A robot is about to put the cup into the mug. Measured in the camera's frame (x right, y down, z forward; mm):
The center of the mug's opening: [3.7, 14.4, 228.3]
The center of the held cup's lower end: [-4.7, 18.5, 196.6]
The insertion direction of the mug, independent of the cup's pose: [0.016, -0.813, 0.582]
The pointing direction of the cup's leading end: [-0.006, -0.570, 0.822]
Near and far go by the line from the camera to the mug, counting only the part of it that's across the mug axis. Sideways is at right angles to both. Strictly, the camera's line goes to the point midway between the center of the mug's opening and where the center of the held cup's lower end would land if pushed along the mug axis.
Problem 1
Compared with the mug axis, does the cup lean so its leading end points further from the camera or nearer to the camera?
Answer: further

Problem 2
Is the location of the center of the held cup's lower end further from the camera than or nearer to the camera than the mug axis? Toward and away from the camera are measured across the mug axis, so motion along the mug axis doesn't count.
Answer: nearer

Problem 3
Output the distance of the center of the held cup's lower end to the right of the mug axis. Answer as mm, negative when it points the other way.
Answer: -8.3

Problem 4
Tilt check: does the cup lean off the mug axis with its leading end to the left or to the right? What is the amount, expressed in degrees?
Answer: left, 1°
